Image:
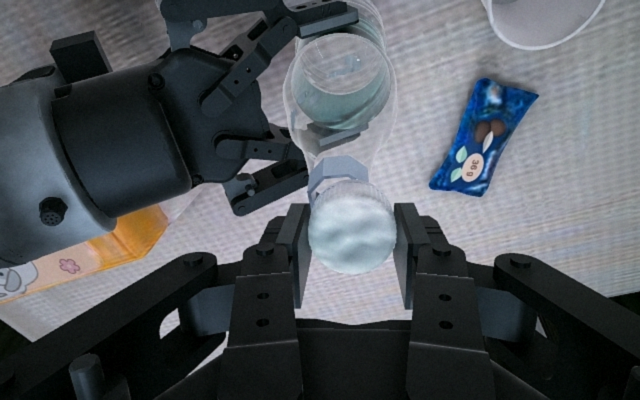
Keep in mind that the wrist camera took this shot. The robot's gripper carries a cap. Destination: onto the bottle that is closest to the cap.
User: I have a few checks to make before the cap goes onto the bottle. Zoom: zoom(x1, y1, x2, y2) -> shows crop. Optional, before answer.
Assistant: zoom(270, 150, 410, 290)
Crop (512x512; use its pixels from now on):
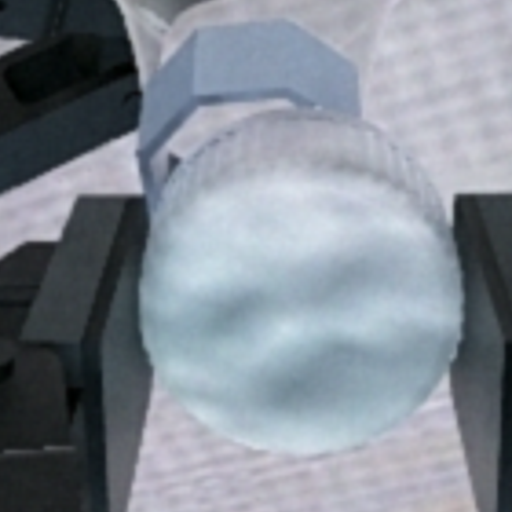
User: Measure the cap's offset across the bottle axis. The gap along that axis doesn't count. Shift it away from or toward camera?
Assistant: Toward
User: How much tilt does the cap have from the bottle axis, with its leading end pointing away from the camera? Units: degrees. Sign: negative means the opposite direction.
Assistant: 17.3
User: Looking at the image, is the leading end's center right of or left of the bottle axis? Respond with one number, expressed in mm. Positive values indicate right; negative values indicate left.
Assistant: 4.9
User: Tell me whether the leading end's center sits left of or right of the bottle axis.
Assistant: right
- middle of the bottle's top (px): (253, 182)
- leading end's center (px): (299, 248)
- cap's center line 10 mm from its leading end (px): (299, 287)
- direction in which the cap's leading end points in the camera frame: [0.07, -0.36, 0.93]
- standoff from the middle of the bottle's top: 8.2 mm
